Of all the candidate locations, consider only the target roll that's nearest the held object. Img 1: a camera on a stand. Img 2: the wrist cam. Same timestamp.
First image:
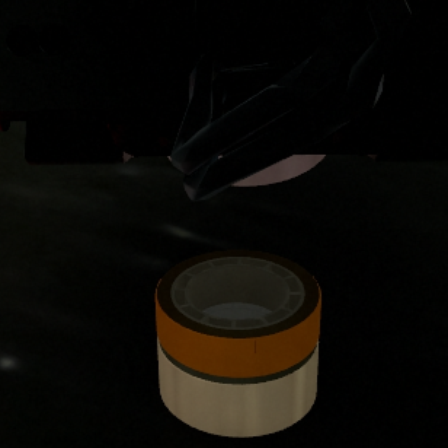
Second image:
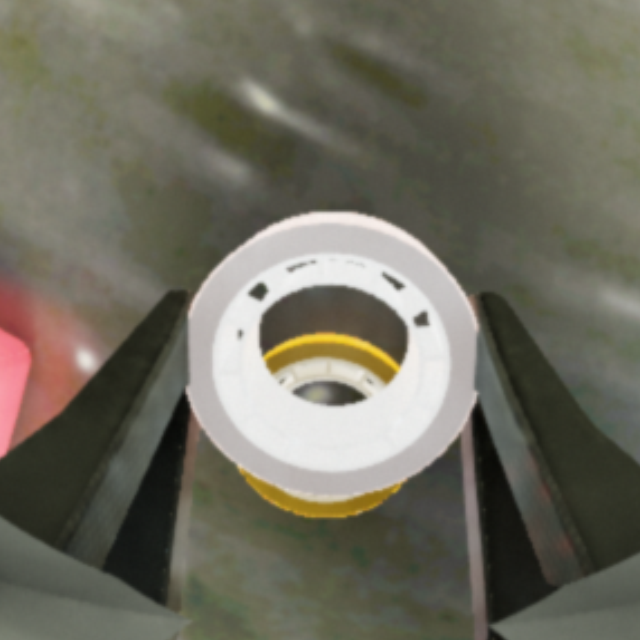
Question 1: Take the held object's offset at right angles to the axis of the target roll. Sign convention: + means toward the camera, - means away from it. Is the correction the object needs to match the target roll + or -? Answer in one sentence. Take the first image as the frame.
The correction is +.
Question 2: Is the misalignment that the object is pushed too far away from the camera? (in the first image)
Yes
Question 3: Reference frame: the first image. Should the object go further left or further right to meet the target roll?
left
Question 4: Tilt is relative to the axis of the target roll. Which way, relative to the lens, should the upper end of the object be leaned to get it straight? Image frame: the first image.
Away from the lens
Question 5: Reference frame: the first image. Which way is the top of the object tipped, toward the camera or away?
toward
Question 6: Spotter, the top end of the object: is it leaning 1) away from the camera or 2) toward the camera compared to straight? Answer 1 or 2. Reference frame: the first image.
2
